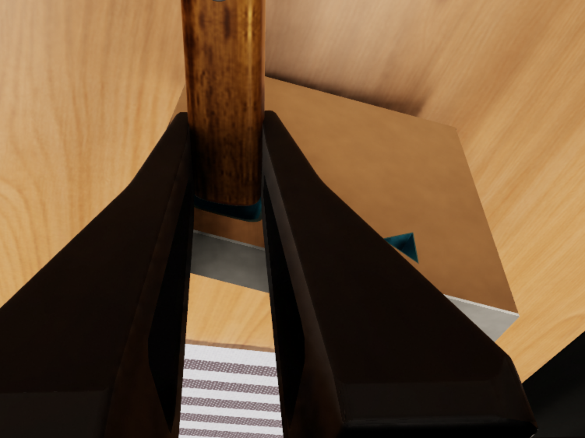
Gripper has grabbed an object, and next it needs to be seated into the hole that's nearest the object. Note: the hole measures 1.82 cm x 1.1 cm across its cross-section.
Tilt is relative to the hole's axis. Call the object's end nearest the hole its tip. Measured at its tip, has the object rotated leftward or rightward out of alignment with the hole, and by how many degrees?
Rightward, 13°

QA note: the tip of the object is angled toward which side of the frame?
Right

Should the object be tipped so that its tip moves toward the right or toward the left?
Its tip should move toward the left.

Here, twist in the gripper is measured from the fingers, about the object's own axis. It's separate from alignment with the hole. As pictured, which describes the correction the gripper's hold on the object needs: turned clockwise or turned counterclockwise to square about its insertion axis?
It needs to be turned counterclockwise.

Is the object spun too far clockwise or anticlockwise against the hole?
clockwise

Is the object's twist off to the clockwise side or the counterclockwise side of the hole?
clockwise

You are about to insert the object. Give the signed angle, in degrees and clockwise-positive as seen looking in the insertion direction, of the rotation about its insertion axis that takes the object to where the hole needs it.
-3°

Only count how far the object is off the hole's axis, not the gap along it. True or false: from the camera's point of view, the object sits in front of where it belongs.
True

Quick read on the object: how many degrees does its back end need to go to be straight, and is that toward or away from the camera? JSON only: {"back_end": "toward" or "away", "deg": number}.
{"back_end": "away", "deg": 3}
